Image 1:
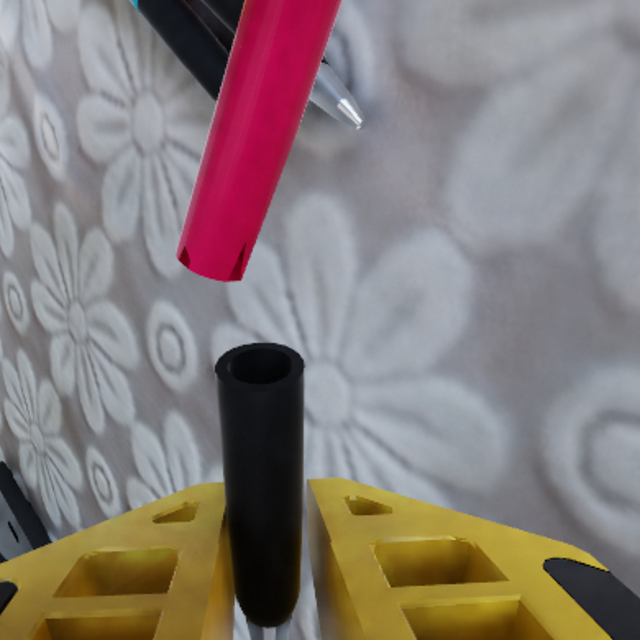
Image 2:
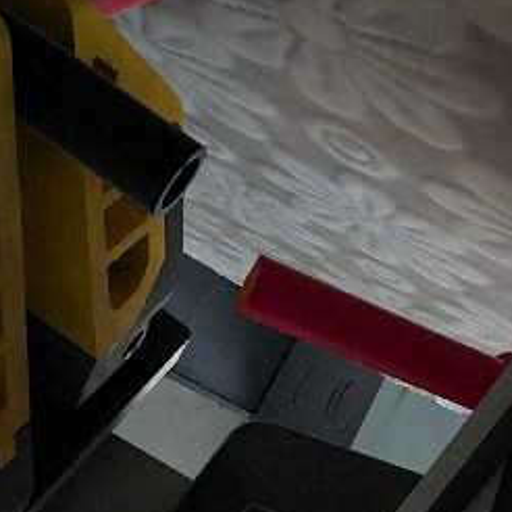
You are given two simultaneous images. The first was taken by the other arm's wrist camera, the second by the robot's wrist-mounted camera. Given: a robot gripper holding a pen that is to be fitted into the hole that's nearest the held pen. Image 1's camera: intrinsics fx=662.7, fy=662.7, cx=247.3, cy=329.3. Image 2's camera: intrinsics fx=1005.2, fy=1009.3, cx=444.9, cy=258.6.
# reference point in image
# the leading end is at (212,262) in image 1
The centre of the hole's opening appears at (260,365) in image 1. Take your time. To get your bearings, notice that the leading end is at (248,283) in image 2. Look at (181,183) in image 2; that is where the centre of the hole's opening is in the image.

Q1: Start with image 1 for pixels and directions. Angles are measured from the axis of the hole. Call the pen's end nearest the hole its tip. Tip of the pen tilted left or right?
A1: Left
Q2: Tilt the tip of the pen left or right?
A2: Right
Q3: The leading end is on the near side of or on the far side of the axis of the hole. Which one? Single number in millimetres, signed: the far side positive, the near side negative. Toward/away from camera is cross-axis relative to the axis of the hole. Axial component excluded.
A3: -2.6
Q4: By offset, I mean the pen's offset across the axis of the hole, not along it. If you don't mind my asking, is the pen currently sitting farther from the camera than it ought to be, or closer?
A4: closer
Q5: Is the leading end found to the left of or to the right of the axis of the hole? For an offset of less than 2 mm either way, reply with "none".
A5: left
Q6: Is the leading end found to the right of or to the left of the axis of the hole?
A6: left
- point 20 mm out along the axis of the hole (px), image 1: (255,192)
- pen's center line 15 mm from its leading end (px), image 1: (258,115)
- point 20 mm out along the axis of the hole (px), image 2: (315,278)
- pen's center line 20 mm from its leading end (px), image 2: (393,344)
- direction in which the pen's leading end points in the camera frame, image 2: [-0.86, -0.40, -0.33]
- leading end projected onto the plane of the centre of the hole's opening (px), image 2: (153,215)
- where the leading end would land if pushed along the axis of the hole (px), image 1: (220,380)
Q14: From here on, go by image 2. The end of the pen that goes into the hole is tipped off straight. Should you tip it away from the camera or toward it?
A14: away
